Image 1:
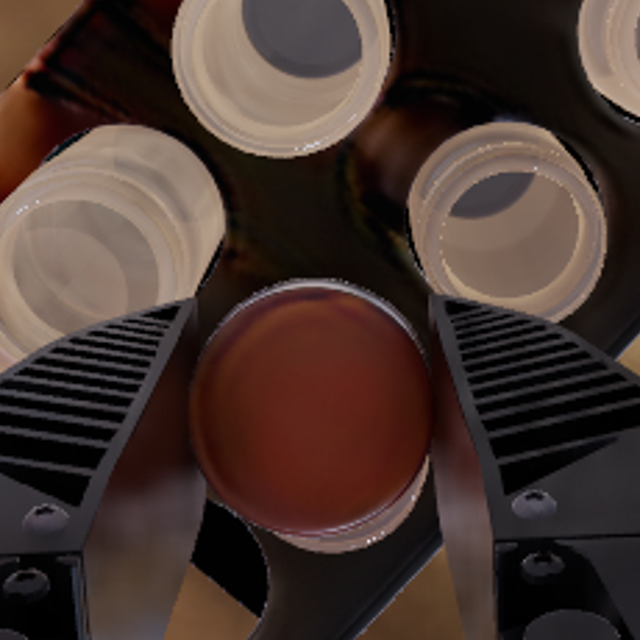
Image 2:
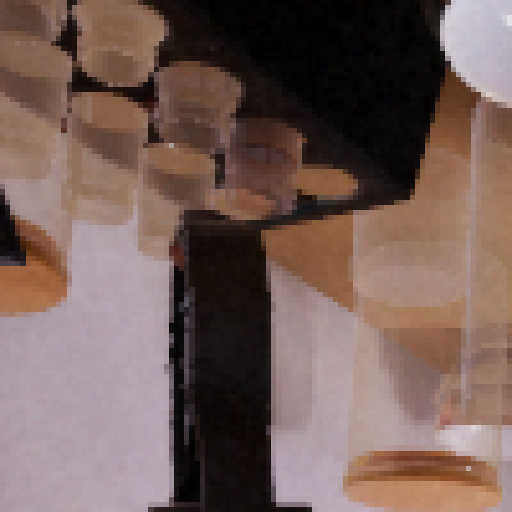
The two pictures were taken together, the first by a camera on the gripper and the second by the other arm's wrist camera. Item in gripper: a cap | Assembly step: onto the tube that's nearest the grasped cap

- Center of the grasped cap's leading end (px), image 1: (314, 398)
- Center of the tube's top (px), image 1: (331, 466)
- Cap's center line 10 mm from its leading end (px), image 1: (312, 407)
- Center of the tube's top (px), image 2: (258, 203)
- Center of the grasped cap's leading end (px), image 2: (217, 231)
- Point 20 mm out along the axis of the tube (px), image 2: (254, 252)
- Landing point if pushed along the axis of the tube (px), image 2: (221, 198)
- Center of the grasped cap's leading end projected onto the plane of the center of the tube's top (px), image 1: (318, 368)

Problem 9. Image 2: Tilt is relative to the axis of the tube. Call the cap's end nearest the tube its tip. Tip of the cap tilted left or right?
Right

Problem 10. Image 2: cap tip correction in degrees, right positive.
-11.2

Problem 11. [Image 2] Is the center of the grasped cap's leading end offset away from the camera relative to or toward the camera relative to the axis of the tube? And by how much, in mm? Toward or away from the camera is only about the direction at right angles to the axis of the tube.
Toward, 0.1 mm

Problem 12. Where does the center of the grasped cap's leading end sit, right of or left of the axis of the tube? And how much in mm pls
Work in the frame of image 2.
Left, 14.2 mm

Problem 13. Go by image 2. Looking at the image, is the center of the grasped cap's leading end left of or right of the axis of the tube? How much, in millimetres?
Left, 14.2 mm

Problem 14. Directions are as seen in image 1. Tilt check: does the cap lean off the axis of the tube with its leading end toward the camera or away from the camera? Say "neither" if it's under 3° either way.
Away

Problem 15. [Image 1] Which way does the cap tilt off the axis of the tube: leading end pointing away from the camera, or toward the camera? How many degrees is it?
Away, 11.5°
